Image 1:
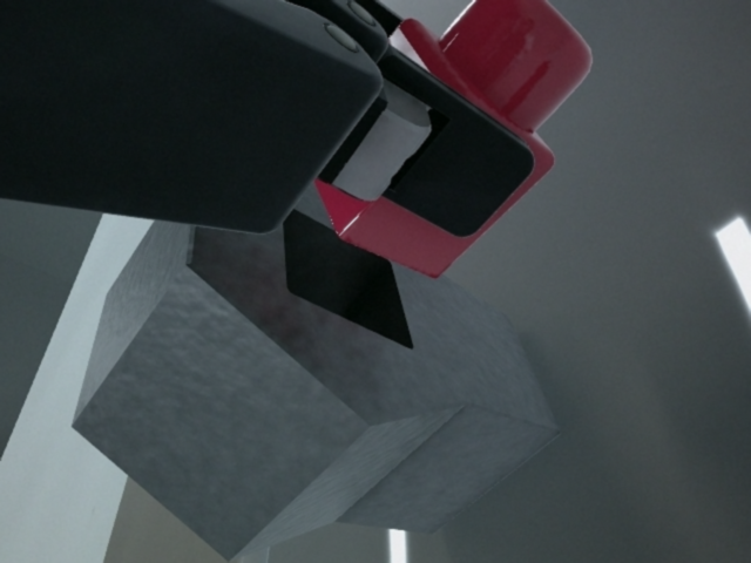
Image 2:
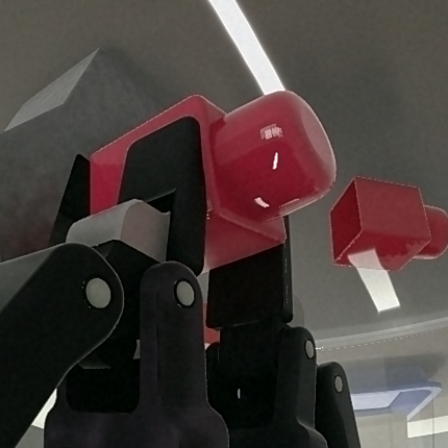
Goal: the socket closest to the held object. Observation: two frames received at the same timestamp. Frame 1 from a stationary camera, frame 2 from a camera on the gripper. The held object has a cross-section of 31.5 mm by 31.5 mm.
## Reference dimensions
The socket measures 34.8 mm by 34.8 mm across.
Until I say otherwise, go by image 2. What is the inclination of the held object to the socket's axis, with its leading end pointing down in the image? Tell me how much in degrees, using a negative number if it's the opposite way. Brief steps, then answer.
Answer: Leading end at [132, 220]
50 mm back along its center line: [290, 147]
If it were straight, that would be at [291, 156]
The difference has a component of 7.8 px up in the image
At about 4.42 px/mm, that's 7.8 / 4.42 = 1.8 mm
Its tail end leans asin(1.8 / 50) = 2° that way, so its leading end points down in the image
Answer: +2

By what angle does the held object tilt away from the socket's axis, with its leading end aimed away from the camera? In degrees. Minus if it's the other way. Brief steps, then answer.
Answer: If it were straight, the held object would be seen about 49° from end-on
It's seen about 51° from end-on
Its tail end leans 51 - 49 = 2° away from the camera, so its leading end points toward the camera
Answer: -2

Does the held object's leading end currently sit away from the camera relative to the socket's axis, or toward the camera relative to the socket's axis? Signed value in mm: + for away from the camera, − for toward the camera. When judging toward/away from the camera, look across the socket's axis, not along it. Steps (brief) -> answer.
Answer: Image 2: leading end at [132, 220], socket at [105, 225]
Image 1: leading end at [368, 213], socket at [345, 274]
Let g be the gap along the axis, d the offset away from image 2's camera, and s the offset downward in image 2
s ≈ 1.4 mm
In image 2 it looks 7.4 mm out along the axis: 0.71 g + 0.7 d = 7.4
In image 1 it looks 13.7 mm out along the axis: 0.89 g - 0.13 d - 0.43 s = 13.7
Solving: g = 15.3 mm, d = -5.0 mm
Answer: -5.0

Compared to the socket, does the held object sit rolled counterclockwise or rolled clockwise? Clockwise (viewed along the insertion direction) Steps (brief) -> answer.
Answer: Across its leading end, its midline runs from [130, 172] to [136, 274]
Matched to the socket, that would run from [139, 177] to [124, 269]
So it's rolled about 15° counterclockwise
Answer: counterclockwise

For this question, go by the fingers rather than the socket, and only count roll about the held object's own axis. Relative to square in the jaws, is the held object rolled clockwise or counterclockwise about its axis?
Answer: counterclockwise

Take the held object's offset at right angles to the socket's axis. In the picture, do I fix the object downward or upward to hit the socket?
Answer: Fix it upward in the picture.

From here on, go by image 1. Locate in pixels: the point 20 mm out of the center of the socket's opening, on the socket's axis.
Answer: [397, 214]

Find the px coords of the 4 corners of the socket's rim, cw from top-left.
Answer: [281, 201], [390, 260], [414, 351], [287, 291]

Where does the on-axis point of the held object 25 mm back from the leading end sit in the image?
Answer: [442, 133]

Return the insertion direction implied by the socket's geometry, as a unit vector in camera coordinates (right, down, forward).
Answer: [-0.60, 0.67, 0.43]

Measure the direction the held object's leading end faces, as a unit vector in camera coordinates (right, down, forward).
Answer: [-0.64, 0.65, 0.41]

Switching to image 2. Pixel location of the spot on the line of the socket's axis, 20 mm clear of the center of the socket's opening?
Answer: [153, 207]

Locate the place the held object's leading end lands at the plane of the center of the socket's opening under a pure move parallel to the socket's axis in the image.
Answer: [96, 234]

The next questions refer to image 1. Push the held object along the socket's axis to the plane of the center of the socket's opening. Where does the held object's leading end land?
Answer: [329, 259]

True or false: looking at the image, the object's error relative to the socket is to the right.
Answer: False
